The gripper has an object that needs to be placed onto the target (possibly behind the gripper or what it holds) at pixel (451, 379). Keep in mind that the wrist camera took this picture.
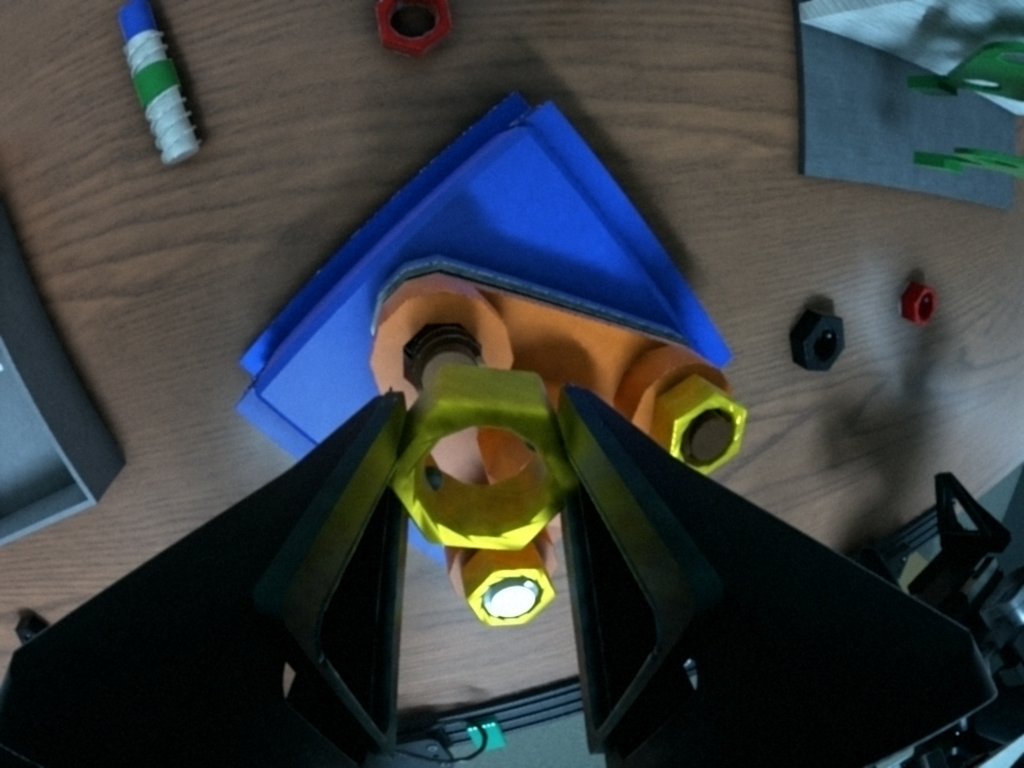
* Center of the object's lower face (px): (482, 437)
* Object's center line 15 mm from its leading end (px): (483, 481)
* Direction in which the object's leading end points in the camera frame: [-0.06, -0.41, 0.91]
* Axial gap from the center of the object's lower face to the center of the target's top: 38.9 mm
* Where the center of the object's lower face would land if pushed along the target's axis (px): (458, 365)

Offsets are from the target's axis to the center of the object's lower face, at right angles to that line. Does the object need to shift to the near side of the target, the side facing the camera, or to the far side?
far

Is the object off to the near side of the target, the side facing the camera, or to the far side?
near

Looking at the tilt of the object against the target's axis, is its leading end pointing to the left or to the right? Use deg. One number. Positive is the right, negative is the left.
9

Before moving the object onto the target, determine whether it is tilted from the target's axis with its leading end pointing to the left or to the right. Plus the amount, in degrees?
Right, 9°

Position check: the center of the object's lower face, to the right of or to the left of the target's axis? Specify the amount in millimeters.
Right, 3.1 mm

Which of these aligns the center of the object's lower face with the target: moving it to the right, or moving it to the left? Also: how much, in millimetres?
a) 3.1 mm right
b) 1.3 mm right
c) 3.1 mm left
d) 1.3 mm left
c
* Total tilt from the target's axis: 9°
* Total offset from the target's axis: 4.5 mm
